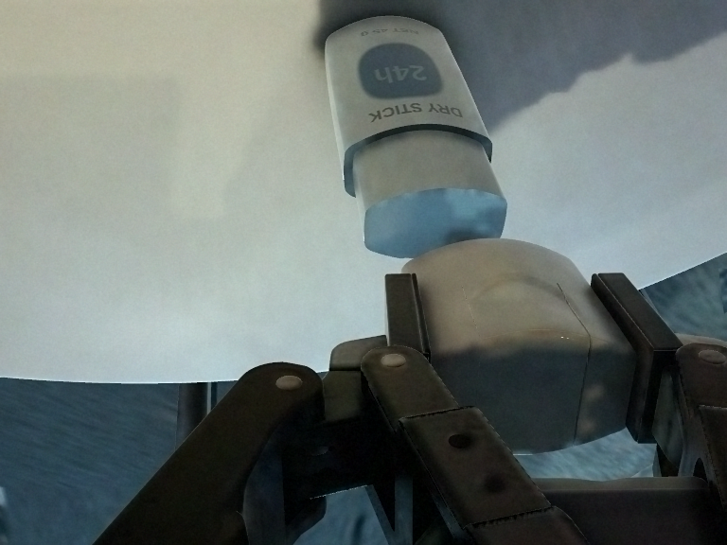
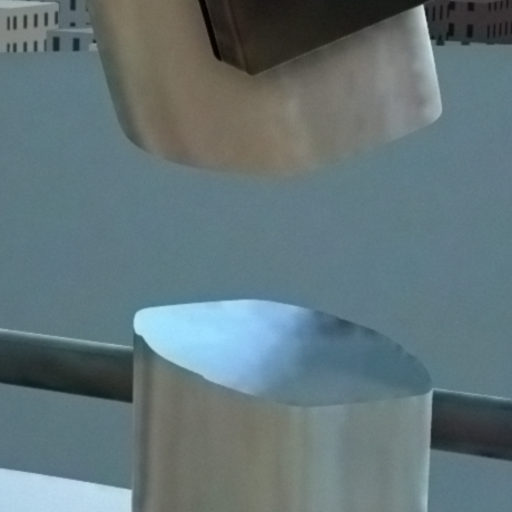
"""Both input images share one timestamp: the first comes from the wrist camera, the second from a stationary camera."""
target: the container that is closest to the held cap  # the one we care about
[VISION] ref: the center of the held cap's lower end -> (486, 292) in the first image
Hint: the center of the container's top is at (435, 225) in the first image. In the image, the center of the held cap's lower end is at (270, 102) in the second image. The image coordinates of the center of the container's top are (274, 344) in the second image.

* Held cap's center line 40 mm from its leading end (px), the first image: (522, 382)
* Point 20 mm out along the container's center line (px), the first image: (450, 275)
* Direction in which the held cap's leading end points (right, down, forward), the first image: [-0.03, -0.44, 0.90]
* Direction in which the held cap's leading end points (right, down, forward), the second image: [0.23, 0.91, 0.36]
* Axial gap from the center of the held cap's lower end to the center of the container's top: 23.7 mm
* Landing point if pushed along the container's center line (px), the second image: (265, 321)
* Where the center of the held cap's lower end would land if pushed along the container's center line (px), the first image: (466, 232)
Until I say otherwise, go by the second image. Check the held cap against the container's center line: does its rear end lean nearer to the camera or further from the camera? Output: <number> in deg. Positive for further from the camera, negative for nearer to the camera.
-13
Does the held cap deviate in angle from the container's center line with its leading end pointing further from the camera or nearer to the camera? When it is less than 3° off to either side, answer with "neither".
Further
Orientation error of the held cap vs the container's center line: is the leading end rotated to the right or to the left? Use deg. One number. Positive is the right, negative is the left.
14
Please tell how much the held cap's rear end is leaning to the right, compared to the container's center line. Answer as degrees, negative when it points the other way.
-14
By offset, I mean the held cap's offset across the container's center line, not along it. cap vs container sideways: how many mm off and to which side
1.1 mm, left
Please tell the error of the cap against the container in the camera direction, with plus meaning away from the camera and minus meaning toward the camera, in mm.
+9.5 mm
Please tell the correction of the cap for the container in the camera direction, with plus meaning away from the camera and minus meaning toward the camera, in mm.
-9.5 mm
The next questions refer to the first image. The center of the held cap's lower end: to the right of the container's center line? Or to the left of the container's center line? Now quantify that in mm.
Right, 7.5 mm
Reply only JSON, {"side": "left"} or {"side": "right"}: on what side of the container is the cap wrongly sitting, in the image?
{"side": "right"}
